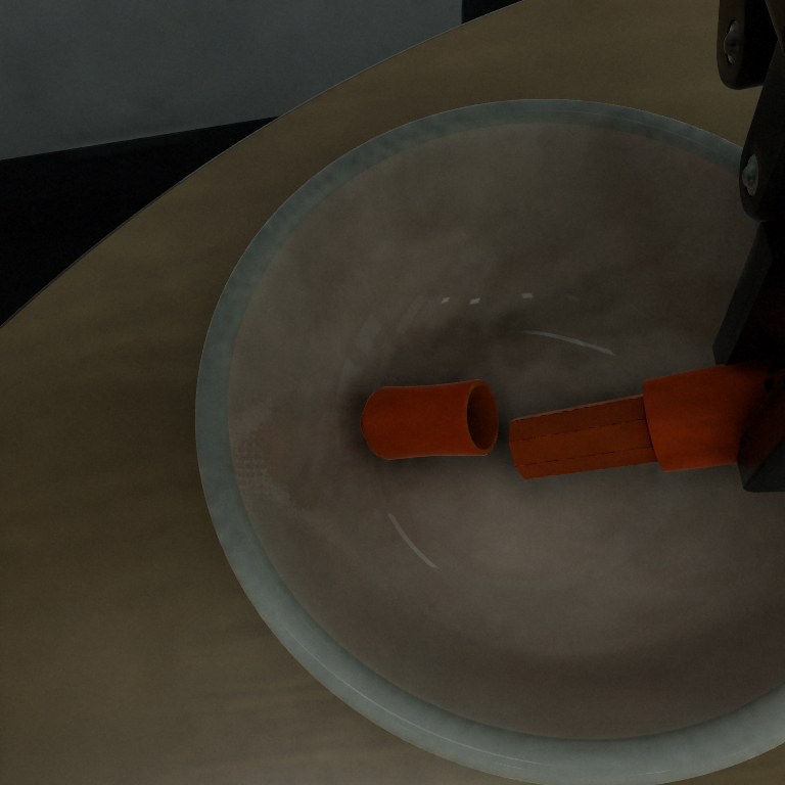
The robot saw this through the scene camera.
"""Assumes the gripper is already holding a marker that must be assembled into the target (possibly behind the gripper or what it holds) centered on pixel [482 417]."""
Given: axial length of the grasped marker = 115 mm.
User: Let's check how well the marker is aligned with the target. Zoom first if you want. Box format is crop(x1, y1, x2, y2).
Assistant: crop(290, 180, 710, 600)
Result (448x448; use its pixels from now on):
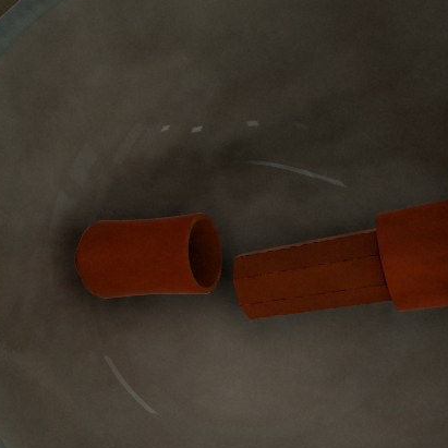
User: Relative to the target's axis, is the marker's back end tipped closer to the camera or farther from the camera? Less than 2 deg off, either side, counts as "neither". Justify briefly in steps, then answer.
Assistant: If it were straight, the marker would be seen about 66° from end-on
It's seen about 70° from end-on
Its back end leans 70 - 66 = 4° farther from the camera, so its leading end points closer to the camera
Final answer: Farther
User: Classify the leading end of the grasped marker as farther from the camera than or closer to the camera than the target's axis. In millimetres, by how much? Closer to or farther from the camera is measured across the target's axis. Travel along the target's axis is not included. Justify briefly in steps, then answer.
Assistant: Leading end at (246, 285), target at (204, 253)
Gap along the axis ≈ 10.5 mm
Pushed straight in, it lands at (199, 287)
Its miss has a component of 7.4 px closer to the camera
Scale that way ≈ 2.18 px/mm
Offset = 7.4 / 2.18 = 3.4 mm
Final answer: 3.4 mm closer
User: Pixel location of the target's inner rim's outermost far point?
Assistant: (220, 253)
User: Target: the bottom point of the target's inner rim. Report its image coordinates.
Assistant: (206, 288)
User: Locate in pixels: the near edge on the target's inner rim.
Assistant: (188, 253)
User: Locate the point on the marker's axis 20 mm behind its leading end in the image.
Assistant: (348, 269)
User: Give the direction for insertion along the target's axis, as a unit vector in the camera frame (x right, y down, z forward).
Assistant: [-0.81, 0.08, 0.58]
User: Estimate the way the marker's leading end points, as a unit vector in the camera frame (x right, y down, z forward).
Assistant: [-0.83, 0.20, 0.51]
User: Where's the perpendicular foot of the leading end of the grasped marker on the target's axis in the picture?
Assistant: (250, 250)
